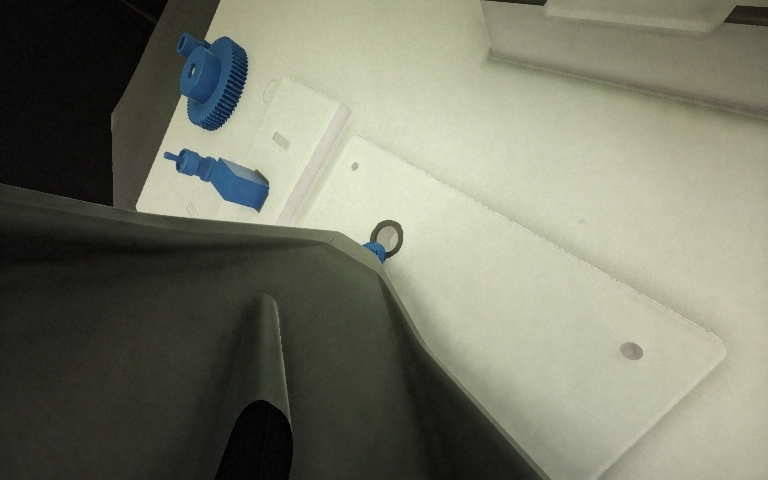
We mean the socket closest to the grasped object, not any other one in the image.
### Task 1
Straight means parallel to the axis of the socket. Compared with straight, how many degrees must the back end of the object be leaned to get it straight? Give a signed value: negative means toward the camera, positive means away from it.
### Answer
+19°
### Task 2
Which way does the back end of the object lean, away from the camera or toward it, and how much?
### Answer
Toward the camera, 19 degrees.
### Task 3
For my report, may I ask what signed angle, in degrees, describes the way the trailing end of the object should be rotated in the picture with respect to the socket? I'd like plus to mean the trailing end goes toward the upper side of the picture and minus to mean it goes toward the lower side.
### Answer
+14°
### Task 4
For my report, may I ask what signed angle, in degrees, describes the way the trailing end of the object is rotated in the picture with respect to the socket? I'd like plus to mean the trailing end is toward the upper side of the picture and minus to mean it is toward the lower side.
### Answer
-14°
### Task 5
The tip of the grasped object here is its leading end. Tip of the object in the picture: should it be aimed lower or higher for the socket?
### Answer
lower
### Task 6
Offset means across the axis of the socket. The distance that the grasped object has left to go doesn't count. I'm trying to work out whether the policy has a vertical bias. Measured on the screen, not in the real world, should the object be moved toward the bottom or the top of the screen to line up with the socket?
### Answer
Top
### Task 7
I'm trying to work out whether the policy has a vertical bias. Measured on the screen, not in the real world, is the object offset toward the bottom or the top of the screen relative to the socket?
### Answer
Bottom
